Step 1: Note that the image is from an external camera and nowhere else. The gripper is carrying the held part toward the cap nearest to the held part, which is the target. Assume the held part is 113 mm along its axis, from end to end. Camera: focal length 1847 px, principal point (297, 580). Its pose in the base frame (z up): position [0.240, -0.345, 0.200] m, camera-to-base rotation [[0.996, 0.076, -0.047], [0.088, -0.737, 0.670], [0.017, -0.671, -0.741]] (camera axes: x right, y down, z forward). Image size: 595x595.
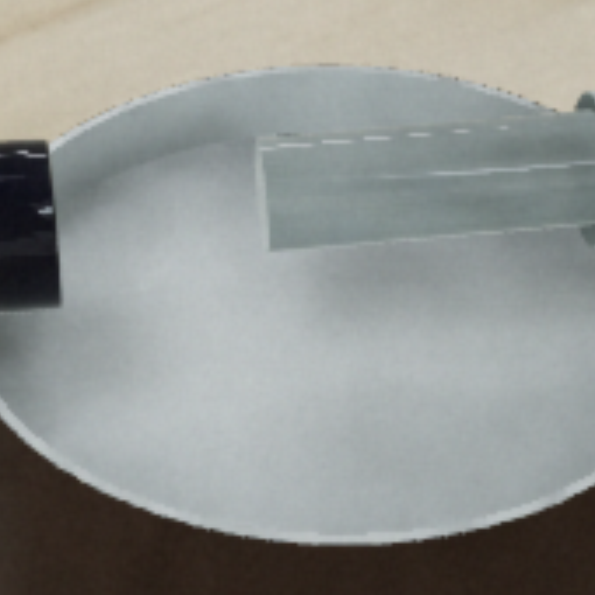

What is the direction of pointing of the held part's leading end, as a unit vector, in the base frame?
[-0.98, -0.22, -0.02]
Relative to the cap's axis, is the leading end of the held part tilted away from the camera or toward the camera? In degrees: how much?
away, 2 degrees
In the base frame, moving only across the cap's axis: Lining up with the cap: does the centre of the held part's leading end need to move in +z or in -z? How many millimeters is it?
+z, 1.8 mm
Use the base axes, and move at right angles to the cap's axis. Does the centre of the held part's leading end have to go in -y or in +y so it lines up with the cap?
-y
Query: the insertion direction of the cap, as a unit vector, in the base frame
[-0.97, -0.23, 0.01]
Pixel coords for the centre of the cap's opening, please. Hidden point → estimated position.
(56, 224)
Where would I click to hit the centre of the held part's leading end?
(261, 196)
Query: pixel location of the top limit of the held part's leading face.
(256, 138)
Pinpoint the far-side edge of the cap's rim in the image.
(56, 224)
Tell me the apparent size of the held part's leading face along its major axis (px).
115 px
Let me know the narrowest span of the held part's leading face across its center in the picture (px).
9 px
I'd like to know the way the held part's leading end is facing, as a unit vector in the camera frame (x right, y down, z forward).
[-0.99, 0.10, -0.08]
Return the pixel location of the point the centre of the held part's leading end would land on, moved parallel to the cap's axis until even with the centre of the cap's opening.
(54, 209)
